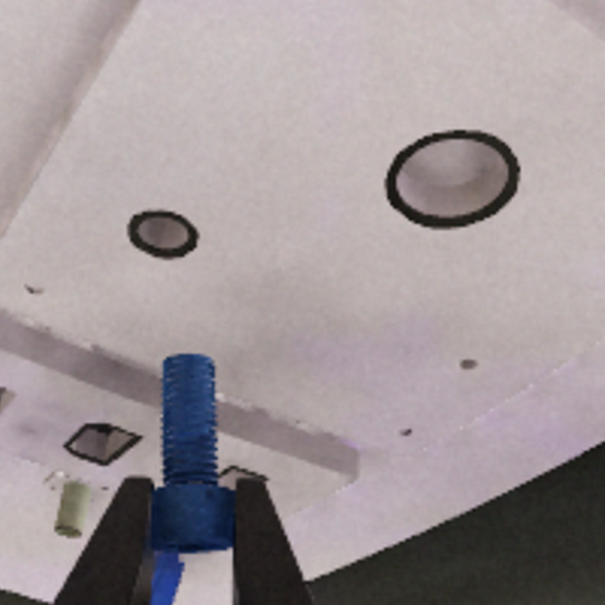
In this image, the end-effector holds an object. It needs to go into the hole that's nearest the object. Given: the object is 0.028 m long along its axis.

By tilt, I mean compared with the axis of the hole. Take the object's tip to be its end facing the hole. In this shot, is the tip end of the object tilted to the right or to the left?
It's tilted to the left.
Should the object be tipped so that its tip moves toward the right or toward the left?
Its tip should move toward the right.
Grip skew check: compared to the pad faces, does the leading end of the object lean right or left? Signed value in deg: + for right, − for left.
-3
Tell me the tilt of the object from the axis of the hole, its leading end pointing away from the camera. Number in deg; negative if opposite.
-10
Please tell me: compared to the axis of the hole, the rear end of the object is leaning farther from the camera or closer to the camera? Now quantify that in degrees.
Farther, 10°
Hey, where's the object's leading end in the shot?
(188, 363)
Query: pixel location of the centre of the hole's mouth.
(163, 235)
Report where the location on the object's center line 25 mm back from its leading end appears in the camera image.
(191, 525)
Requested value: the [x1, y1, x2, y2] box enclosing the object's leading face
[161, 353, 215, 372]
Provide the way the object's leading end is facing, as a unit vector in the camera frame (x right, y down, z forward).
[0.00, -0.86, 0.51]
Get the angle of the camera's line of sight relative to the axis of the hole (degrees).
49°
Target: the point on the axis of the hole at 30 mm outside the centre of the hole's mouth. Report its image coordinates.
(136, 385)
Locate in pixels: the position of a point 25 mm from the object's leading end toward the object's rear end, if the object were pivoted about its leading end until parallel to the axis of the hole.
(167, 514)
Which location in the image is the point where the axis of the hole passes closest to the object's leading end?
(141, 358)
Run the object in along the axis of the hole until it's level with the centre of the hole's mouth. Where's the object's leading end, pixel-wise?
(205, 238)
